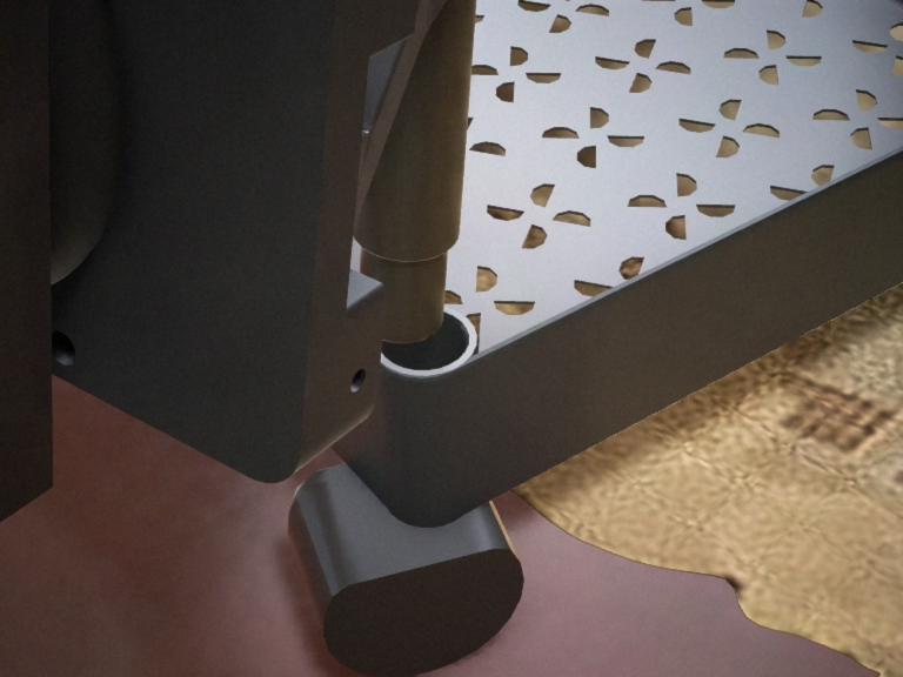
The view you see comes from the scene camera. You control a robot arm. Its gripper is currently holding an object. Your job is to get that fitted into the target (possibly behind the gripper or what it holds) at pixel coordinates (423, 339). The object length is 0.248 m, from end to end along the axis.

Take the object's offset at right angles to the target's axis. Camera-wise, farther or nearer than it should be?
Farther
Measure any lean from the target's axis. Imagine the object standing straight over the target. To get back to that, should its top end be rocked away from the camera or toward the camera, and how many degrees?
Toward the camera, 4 degrees.
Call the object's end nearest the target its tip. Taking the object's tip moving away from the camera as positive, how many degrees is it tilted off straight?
-4°
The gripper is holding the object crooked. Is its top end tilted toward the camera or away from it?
away
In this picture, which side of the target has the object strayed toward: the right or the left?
It has strayed toward the left.
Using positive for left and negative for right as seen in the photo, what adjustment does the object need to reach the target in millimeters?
-3.6 mm
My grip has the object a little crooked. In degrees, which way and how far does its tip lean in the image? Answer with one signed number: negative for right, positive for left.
4°
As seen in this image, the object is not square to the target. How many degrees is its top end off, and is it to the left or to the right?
4 degrees, to the right
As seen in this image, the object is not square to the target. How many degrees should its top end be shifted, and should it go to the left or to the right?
4 degrees, to the left
